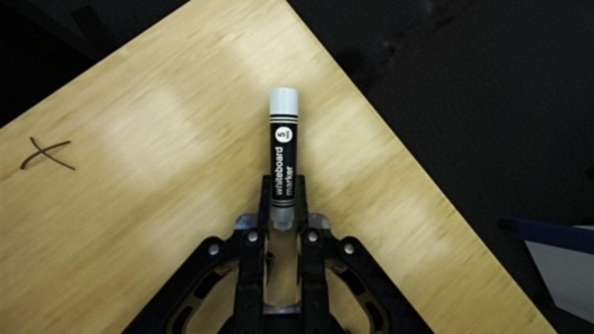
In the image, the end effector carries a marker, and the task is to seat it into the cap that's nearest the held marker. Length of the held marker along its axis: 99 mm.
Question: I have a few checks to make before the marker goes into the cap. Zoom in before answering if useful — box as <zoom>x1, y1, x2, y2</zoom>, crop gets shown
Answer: <zoom>230, 140, 370, 280</zoom>
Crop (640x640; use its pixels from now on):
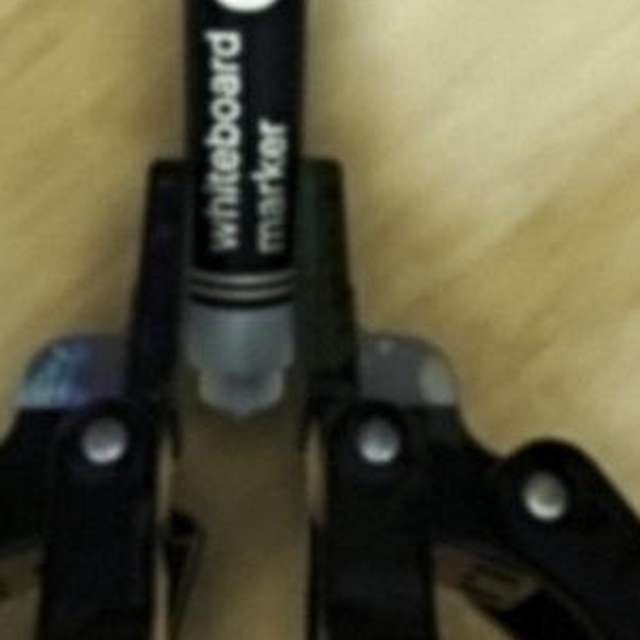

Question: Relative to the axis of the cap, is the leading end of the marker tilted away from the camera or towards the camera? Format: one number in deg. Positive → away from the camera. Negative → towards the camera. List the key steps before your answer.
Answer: If it were straight, the marker would be seen about 76° from end-on
It's seen about 64° from end-on
Its tail end leans 76 - 64 = 12° towards the camera, so its leading end points away from the camera
So: 12

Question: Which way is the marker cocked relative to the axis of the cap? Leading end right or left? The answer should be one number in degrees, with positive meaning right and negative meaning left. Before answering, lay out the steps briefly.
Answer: Leading end at (241, 417)
50 mm back along its center line: (244, 108)
If it were straight, that would be at (320, 117)
The difference has a component of 75.2 px left
At about 6.33 px/mm, that's 75.2 / 6.33 = 11.9 mm
Its tail end leans asin(11.9 / 50) = 14° that way, so its leading end points right
So: 14

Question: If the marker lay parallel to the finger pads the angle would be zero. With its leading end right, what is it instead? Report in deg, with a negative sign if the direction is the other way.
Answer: 1

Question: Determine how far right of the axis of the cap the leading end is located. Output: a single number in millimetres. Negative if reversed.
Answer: 8.8
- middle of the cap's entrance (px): (156, 520)
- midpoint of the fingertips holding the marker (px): (244, 192)
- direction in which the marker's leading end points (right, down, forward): [-0.02, 0.99, 0.15]
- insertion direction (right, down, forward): [-0.25, 0.96, -0.07]
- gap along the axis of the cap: 18.4 mm
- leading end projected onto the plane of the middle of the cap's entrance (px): (210, 531)
